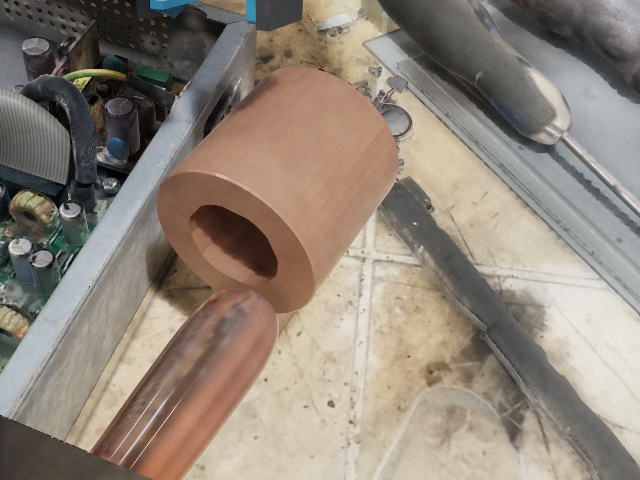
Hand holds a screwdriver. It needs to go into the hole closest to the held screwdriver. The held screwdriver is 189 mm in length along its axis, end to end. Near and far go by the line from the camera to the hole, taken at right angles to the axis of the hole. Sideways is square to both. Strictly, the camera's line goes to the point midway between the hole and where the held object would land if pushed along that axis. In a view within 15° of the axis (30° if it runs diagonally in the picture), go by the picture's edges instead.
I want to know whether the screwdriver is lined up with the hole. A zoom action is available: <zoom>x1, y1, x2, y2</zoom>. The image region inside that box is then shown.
<zoom>70, 120, 430, 480</zoom>
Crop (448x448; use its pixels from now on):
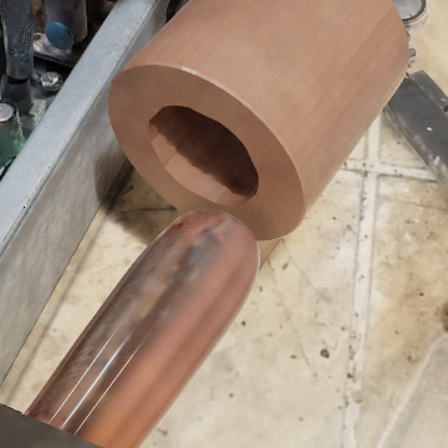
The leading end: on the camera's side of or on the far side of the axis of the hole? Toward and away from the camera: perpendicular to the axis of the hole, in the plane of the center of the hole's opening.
far side
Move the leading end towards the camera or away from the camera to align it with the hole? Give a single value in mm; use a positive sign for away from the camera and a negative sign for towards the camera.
-5.3
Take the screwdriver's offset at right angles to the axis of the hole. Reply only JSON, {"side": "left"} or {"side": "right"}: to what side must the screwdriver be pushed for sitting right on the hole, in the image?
{"side": "left"}
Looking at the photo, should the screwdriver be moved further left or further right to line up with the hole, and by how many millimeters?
Further left, 14.6 mm
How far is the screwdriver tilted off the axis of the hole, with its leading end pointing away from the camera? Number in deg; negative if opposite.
0
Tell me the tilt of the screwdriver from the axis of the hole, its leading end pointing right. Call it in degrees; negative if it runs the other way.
-1
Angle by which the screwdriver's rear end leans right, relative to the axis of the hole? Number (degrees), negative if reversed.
1
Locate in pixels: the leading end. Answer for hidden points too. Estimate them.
[232, 228]
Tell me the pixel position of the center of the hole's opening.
[202, 157]
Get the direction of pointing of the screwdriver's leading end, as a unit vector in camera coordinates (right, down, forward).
[0.48, -0.66, 0.58]
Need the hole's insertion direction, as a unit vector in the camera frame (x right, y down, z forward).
[0.49, -0.65, 0.59]
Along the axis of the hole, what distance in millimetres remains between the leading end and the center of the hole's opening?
6.0 mm
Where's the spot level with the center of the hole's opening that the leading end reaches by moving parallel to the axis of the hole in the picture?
[247, 209]
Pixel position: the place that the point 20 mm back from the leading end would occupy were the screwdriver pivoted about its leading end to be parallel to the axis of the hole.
[180, 296]
